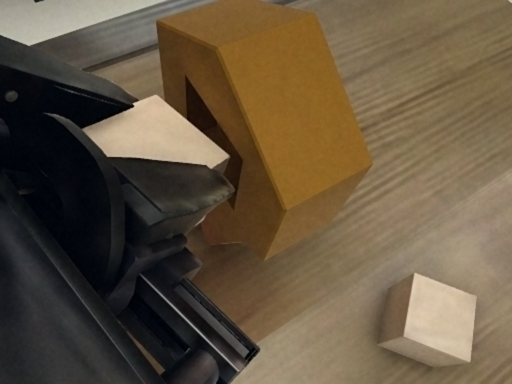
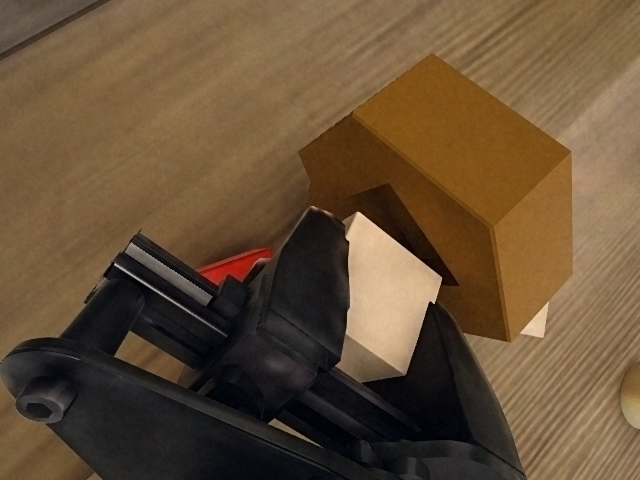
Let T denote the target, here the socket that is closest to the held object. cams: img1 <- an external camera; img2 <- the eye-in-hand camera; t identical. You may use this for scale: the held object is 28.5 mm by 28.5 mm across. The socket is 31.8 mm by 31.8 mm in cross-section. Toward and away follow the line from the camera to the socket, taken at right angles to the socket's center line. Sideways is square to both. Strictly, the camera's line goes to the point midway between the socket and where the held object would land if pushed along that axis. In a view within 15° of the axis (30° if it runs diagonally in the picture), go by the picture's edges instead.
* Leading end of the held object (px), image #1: (181, 160)
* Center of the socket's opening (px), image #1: (211, 147)
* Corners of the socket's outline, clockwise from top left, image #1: (185, 74), (243, 160), (233, 210), (187, 138)
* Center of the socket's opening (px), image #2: (393, 239)
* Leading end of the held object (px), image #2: (367, 261)
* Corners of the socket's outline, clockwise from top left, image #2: (337, 200), (388, 182), (460, 286), (396, 282)
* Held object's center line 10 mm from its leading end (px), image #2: (355, 291)
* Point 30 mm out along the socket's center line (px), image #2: (312, 311)
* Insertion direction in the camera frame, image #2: [0.73, -0.61, 0.31]
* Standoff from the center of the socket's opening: 0.010 m
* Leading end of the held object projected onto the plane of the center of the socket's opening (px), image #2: (392, 239)
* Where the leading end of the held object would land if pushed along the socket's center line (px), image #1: (211, 147)
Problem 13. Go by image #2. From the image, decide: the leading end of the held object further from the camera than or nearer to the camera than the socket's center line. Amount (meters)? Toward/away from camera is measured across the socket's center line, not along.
0.000 m
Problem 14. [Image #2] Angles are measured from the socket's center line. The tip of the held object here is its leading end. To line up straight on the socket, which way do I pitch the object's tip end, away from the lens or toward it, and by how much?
Toward the lens, 15.1°
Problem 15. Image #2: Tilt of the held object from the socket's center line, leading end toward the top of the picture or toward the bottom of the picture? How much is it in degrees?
21.0° up
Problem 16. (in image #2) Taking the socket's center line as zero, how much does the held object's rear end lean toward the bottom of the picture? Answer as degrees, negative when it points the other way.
21.0
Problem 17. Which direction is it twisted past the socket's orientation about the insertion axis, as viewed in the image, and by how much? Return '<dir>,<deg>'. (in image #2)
counterclockwise,2.9
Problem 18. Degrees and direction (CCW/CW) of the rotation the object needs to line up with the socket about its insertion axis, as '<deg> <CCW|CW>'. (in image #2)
2.9 CW
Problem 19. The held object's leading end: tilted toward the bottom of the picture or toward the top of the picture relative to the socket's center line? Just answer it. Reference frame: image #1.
Up
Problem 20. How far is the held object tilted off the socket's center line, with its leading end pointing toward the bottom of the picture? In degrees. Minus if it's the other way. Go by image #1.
-4.4
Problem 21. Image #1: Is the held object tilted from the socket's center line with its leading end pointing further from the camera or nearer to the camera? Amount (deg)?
25.3° further
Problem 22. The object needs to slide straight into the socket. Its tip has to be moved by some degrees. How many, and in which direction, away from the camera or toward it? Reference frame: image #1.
25.3 degrees, toward the camera.
